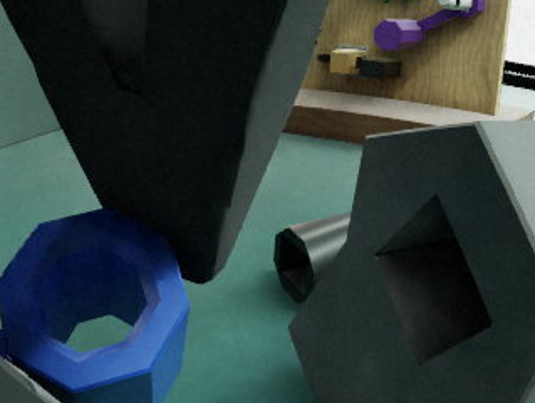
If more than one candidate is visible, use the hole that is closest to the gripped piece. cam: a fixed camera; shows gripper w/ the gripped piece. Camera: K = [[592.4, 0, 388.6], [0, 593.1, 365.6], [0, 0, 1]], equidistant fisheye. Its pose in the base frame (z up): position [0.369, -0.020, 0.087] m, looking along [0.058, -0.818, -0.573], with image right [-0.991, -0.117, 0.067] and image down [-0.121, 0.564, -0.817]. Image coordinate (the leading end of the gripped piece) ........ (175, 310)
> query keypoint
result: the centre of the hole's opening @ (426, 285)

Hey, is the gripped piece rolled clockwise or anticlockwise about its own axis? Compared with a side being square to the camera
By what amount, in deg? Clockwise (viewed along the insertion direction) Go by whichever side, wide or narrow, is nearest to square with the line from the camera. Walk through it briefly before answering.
Across its leading end, its midline runs from (163, 269) to (189, 353)
Square to the camera, that would run from (165, 264) to (187, 356)
So it's rolled about 23° anticlockwise
Answer: anticlockwise, 23°
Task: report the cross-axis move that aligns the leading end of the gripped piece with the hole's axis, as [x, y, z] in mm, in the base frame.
[-0.2, 0.2, -5.3]
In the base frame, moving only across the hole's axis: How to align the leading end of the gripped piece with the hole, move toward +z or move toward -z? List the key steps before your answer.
Move toward the bottom of the picture ≈ 4.7 mm, along [-0.34, 0.40, -0.85]
Move further from the camera ≈ 2.6 mm, along [0.55, -0.65, -0.52]
z: 4.7 × -0.85 + 2.6 × -0.52 = -5.3 mm
Answer: -z
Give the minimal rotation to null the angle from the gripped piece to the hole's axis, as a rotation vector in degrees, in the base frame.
[1, -1, 2]
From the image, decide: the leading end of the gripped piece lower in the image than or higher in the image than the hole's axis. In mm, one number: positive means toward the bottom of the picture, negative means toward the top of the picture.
-4.7
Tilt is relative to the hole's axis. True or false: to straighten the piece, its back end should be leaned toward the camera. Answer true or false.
true
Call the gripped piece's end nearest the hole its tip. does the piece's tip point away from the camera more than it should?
no
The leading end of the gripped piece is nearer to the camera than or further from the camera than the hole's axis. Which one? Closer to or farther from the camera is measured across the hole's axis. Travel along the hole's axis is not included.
nearer
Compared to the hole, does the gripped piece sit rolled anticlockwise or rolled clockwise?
anticlockwise
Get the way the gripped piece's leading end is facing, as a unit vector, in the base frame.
[-0.79, -0.62, 0.02]
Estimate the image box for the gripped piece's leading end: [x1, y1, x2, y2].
[162, 224, 194, 380]
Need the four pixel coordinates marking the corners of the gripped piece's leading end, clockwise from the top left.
(166, 224), (194, 317), (185, 380), (162, 304)
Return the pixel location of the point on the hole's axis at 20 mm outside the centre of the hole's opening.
(297, 319)
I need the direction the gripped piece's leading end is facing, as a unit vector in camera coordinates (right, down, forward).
[0.85, -0.27, 0.45]
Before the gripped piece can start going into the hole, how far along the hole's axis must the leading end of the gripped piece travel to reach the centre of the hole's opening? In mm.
35.0 mm
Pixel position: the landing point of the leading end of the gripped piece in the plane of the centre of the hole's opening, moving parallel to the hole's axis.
(429, 250)
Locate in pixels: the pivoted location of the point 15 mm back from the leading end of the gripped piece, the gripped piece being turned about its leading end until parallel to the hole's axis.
(45, 346)
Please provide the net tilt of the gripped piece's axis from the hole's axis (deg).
3°
